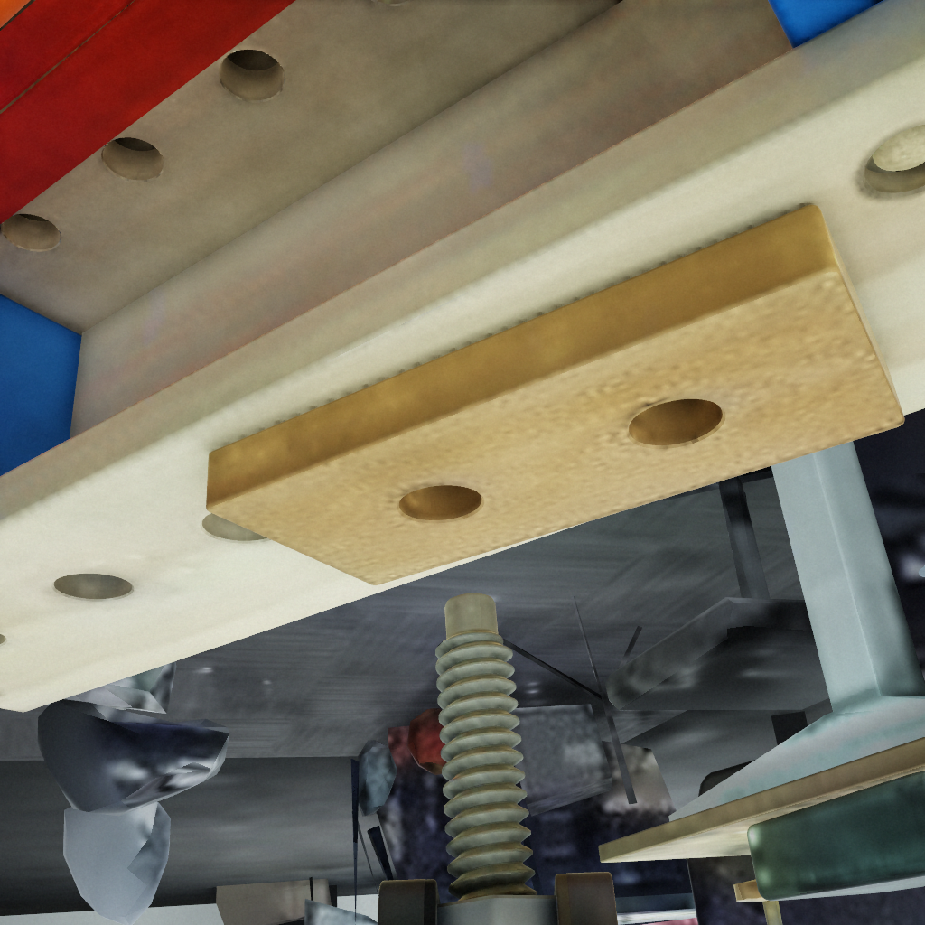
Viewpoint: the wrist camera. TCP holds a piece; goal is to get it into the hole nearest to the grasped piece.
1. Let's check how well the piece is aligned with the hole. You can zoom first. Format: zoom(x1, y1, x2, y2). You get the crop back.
zoom(260, 395, 790, 925)
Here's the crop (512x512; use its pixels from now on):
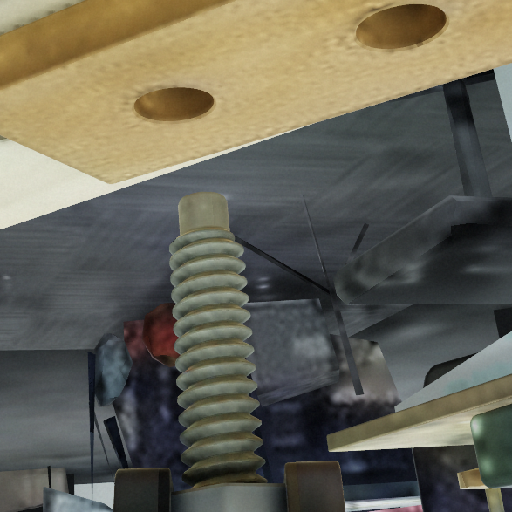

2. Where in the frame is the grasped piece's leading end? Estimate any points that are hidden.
(202, 200)

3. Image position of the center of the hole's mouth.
(174, 106)

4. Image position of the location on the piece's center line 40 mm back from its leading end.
(225, 486)

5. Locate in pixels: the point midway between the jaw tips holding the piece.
(229, 496)

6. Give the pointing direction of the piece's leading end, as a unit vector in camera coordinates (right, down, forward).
[-0.07, -0.85, 0.53]

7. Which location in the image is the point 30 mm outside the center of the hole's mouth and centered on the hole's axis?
(189, 303)

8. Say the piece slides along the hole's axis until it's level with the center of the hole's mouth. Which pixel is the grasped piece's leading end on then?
(195, 120)

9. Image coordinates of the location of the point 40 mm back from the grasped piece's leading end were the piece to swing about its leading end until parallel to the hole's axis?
(227, 488)

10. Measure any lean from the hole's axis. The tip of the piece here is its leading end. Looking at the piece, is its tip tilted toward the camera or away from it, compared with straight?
away

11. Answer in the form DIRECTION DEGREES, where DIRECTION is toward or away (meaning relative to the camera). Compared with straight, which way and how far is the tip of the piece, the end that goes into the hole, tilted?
away 4

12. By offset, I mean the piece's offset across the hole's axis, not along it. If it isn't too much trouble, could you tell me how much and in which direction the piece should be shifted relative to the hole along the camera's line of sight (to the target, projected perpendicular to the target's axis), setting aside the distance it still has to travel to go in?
5.9 mm toward the camera
